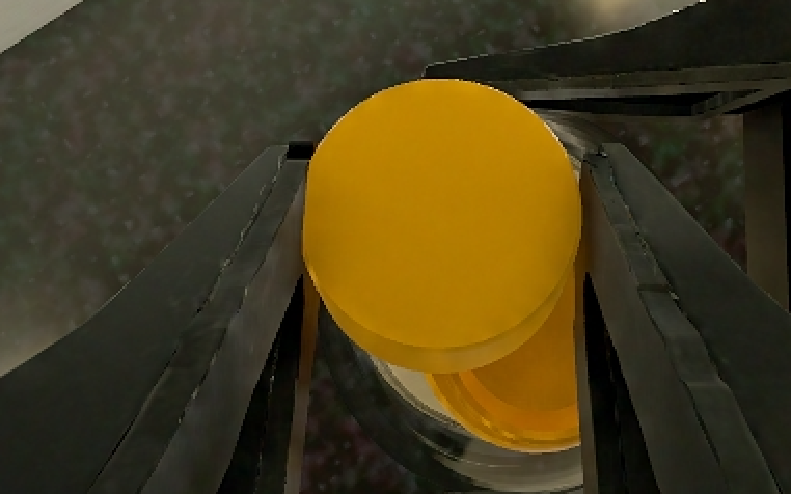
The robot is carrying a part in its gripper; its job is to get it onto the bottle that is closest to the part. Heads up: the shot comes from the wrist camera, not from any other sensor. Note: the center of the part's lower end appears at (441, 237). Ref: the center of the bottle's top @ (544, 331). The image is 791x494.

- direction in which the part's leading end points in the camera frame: [-0.02, 0.45, 0.89]
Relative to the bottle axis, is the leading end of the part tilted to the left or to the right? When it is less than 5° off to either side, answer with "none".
none
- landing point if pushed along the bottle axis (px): (442, 238)
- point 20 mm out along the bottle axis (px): (564, 349)
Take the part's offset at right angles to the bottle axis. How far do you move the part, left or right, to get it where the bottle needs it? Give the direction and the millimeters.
11.9 mm right
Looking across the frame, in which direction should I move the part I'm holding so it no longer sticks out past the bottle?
To the right.
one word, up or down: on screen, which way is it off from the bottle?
up
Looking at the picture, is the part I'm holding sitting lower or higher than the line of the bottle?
higher
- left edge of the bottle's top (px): (436, 331)
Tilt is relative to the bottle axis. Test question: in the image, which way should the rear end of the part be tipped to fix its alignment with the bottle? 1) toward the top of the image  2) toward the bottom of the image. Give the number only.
2
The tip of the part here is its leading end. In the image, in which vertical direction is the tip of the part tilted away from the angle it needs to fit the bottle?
Down
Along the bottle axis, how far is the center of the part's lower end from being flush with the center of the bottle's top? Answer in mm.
Unclear when looking along the axis: probably 2 to 14 mm. A side view would settle it.
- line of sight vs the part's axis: 15°
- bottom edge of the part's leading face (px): (440, 374)
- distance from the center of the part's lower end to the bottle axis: 15.9 mm
